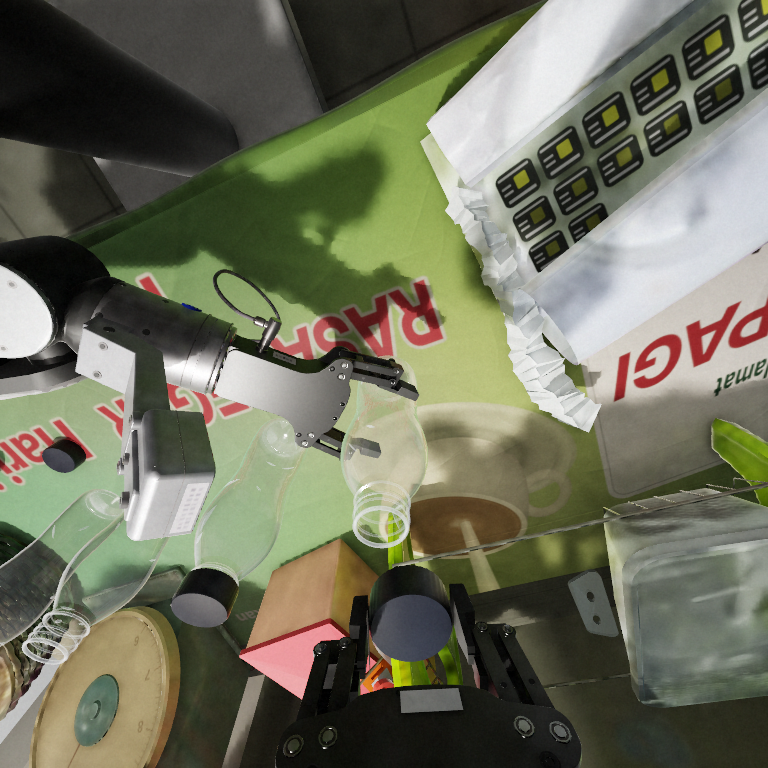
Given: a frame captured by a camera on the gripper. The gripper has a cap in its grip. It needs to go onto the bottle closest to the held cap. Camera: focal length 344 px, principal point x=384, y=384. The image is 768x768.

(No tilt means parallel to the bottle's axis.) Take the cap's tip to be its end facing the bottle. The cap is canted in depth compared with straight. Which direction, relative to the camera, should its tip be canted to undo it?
Toward the camera
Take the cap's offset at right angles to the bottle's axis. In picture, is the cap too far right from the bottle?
Yes
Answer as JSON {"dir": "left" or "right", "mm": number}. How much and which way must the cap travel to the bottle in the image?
{"dir": "left", "mm": 15}
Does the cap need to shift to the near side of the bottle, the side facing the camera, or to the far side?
near
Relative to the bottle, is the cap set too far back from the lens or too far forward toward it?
Too far back from the lens, 15 mm.
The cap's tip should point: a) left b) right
b
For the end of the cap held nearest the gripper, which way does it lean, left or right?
right
